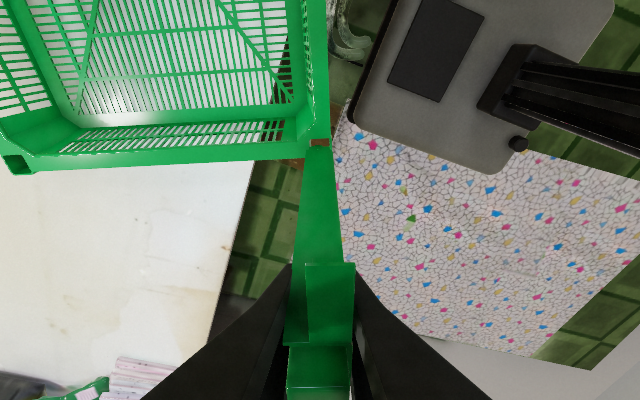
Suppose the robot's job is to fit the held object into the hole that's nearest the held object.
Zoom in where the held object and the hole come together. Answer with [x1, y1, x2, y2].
[260, 100, 360, 200]
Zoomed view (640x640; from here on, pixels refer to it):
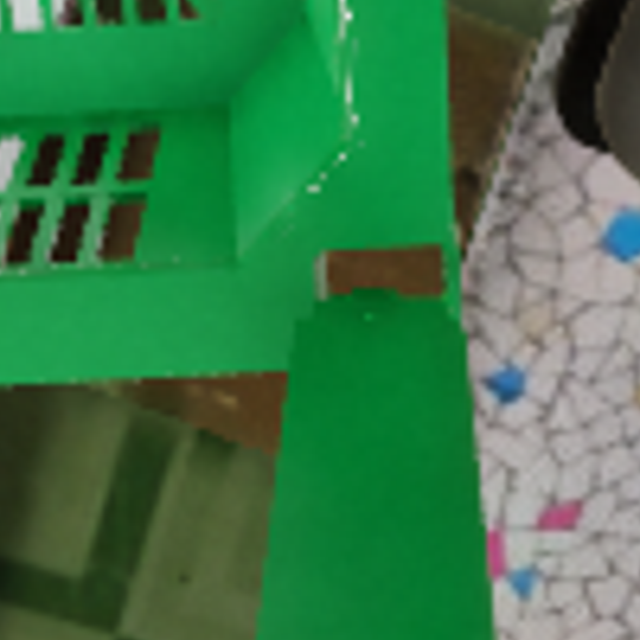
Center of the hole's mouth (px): (384, 311)
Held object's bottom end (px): (382, 360)
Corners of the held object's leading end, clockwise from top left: (314, 298), (448, 295), (449, 420), (319, 422)
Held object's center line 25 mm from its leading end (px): (382, 445)
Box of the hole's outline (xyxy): [313, 244, 453, 377]
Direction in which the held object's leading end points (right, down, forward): [0.00, -0.49, 0.87]
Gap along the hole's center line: 10 mm
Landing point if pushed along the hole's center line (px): (383, 331)
